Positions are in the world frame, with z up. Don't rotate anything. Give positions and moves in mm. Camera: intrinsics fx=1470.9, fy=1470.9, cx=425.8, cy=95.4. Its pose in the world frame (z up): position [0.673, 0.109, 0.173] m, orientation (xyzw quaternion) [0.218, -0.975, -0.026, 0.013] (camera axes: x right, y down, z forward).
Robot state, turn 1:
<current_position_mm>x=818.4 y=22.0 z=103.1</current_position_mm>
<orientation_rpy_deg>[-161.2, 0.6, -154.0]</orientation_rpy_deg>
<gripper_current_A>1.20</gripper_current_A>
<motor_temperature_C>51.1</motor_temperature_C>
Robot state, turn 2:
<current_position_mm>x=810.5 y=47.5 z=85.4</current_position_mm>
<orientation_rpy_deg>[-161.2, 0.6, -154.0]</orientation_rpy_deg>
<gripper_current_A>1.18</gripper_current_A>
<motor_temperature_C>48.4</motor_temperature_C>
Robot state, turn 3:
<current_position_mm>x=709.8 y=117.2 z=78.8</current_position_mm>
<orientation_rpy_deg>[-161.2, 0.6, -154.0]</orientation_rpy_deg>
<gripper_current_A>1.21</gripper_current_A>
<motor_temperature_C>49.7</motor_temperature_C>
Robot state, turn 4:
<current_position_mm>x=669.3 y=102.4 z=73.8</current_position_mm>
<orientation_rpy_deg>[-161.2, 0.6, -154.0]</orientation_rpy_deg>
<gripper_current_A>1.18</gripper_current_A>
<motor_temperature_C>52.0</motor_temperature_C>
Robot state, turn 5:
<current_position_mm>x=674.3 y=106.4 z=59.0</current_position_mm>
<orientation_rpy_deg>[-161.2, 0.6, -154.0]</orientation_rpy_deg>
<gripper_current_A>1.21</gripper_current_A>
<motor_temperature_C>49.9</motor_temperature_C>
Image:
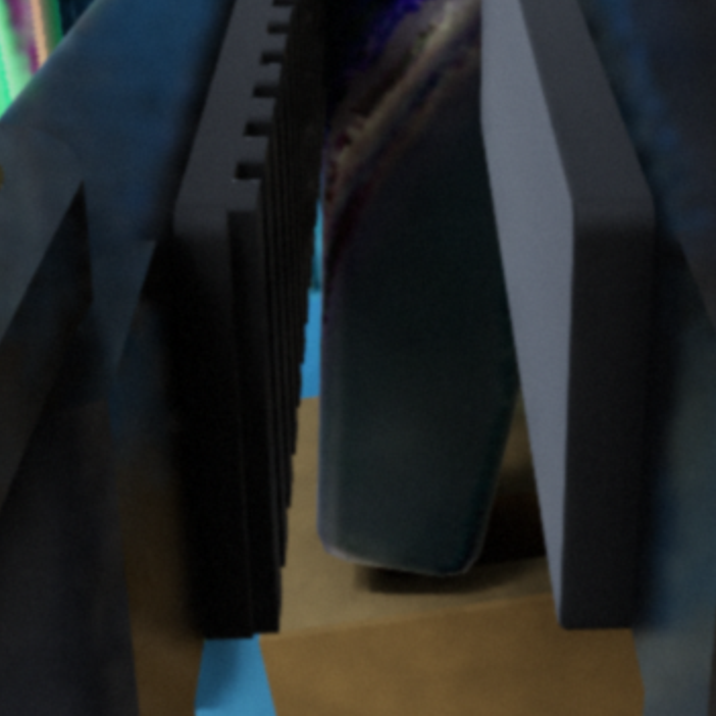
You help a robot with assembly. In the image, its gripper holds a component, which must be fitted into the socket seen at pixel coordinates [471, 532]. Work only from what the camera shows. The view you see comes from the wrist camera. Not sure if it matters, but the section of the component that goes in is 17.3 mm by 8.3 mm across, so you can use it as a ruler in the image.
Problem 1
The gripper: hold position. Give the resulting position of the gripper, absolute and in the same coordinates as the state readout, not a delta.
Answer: x=674.3 y=106.4 z=59.0
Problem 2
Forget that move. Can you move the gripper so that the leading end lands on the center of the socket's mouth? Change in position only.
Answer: x=-4.8 y=-2.3 z=-6.1
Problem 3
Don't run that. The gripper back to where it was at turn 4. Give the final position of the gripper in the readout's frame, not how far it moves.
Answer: x=669.3 y=102.4 z=73.8
